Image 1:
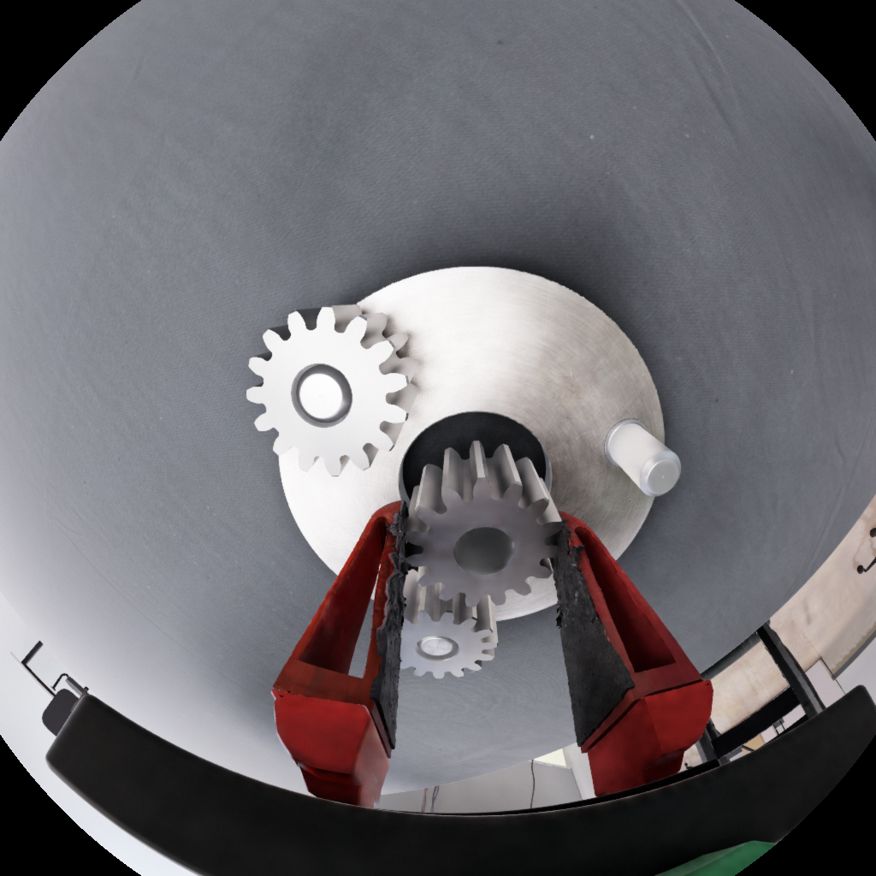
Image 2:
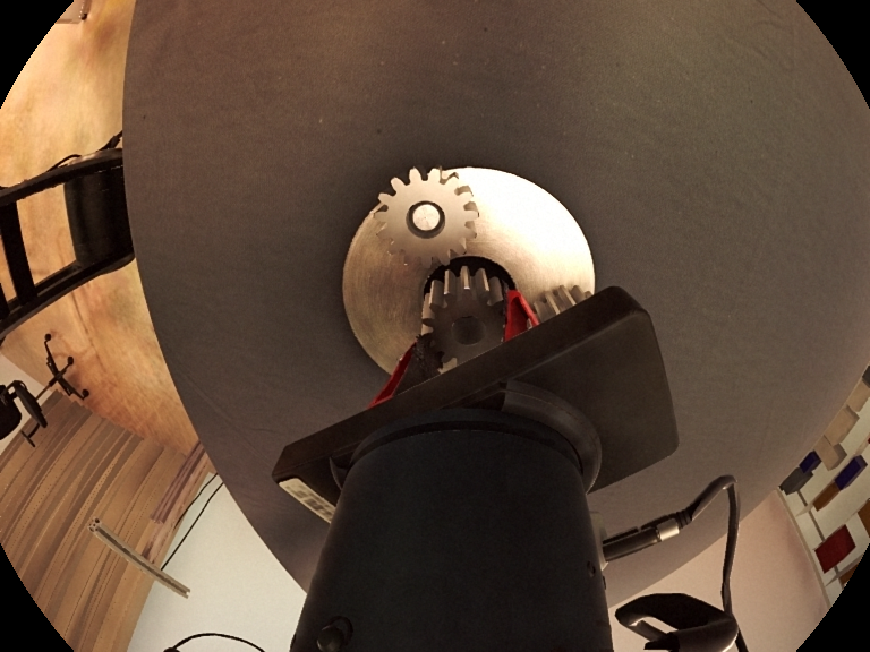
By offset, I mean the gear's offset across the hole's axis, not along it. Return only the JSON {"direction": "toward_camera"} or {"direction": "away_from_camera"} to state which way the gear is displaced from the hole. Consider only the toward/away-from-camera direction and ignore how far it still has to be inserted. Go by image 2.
{"direction": "toward_camera"}
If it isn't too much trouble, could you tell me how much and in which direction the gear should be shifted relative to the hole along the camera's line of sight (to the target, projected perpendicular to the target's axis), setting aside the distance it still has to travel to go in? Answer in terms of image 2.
1.8 mm away from the camera
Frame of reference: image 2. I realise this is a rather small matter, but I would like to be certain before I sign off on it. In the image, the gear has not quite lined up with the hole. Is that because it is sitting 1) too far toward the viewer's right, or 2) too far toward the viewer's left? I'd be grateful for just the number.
2
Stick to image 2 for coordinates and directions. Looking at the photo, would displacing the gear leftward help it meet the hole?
No
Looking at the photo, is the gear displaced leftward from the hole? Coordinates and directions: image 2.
Yes
